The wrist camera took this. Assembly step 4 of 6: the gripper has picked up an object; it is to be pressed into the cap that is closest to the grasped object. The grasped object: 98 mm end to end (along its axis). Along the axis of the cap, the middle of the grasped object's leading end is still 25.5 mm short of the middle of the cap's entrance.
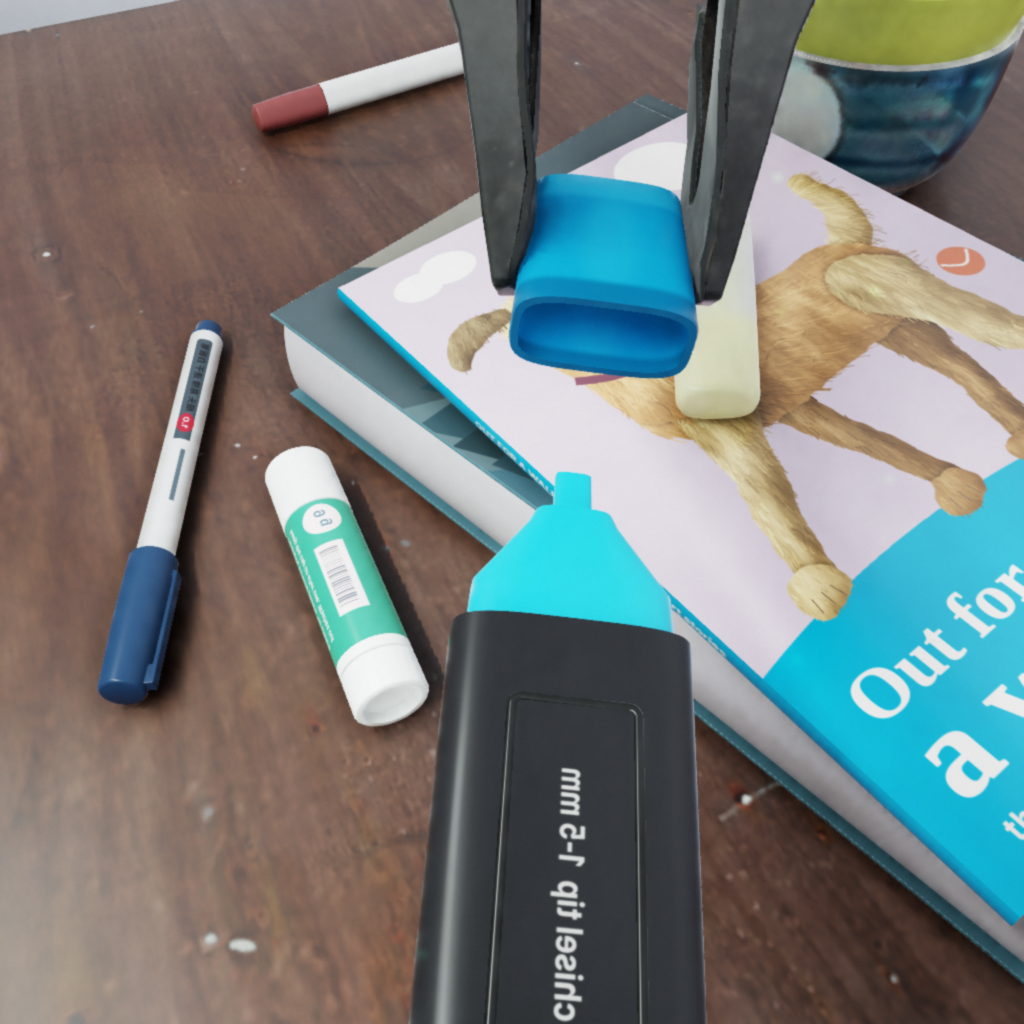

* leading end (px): [573, 473]
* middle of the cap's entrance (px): [602, 338]
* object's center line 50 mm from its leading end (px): [560, 868]
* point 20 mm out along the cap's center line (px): [600, 440]
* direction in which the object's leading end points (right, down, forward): [0.06, -0.80, 0.59]
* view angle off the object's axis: 51.3°
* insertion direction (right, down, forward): [0.07, -0.78, 0.62]
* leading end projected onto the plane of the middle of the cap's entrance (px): [578, 340]

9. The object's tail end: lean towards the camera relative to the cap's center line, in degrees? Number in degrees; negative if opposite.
-2.3

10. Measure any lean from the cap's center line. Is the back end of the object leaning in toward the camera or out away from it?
away

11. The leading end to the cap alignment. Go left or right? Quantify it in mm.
right, 3.4 mm

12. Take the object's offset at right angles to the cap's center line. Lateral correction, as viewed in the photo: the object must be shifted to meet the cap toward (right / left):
Right

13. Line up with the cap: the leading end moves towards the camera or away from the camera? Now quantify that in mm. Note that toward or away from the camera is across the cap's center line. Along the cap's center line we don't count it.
towards, 0.5 mm

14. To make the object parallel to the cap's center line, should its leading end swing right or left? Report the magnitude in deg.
right, 0.3°
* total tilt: 2.3°
